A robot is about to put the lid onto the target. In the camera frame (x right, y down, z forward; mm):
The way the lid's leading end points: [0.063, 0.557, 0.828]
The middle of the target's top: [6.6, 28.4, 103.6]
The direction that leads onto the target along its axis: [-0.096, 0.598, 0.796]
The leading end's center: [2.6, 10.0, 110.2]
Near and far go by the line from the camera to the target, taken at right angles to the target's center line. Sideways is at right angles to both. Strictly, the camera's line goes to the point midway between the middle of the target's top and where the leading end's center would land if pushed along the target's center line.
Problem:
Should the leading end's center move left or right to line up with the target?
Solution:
Right

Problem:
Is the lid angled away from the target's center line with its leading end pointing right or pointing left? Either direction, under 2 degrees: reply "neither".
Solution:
Right

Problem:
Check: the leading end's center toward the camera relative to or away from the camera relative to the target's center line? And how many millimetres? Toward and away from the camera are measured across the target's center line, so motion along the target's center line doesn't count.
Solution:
Away, 16.7 mm

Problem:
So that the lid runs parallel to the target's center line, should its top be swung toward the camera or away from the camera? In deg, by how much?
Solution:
Away, 5 degrees
